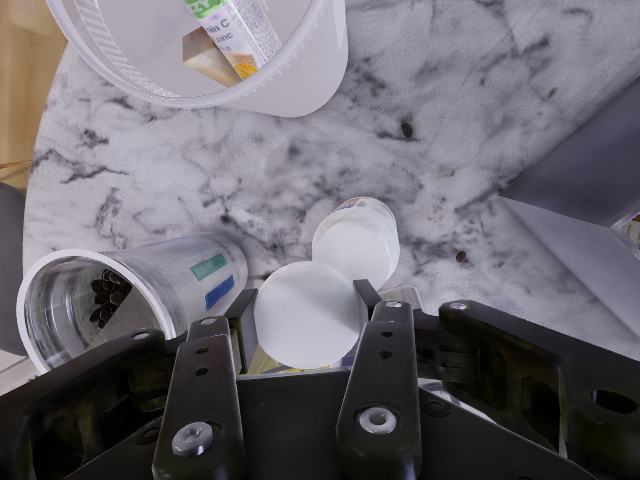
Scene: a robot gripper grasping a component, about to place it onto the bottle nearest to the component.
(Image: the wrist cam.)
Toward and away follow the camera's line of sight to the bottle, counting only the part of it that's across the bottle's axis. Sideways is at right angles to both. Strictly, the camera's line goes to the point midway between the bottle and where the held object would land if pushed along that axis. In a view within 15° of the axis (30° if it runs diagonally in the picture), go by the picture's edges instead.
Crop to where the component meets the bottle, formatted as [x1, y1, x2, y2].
[200, 190, 420, 410]
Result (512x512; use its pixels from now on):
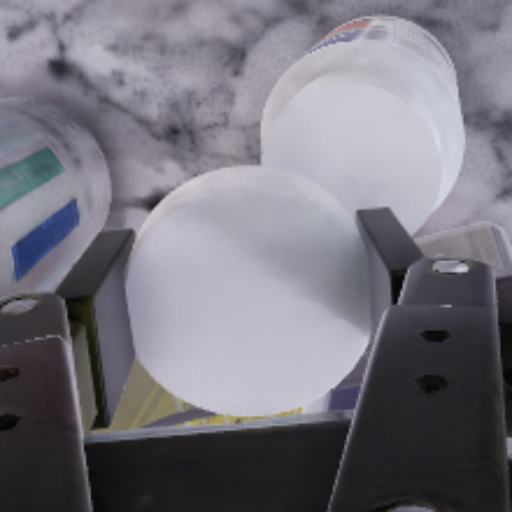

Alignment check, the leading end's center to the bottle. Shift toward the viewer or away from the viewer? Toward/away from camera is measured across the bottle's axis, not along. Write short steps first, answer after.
Leading end at (250, 279), bottle at (349, 171)
Gap along the axis ≈ 29.4 mm
Pushed straight on, it lands at (280, 222)
Its miss has a component of 75.2 px away from the viewer
Scale that way ≈ 4.08 px/mm
Offset = 75.2 / 4.08 = 18.4 mm
Answer: toward

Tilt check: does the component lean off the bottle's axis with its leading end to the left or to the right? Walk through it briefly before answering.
Leading end at (250, 279)
10 mm back along its center line: (249, 305)
If it were straight, that would be at (237, 303)
The difference has a component of 11.8 px to the right
At about 5.54 px/mm, that's 11.8 / 5.54 = 2.1 mm
Its back end leans asin(2.1 / 10) = 12° that way, so its leading end points to the left
Answer: left

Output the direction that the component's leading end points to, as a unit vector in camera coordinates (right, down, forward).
[-0.02, -0.25, 0.97]

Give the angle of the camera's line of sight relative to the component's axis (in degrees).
27°
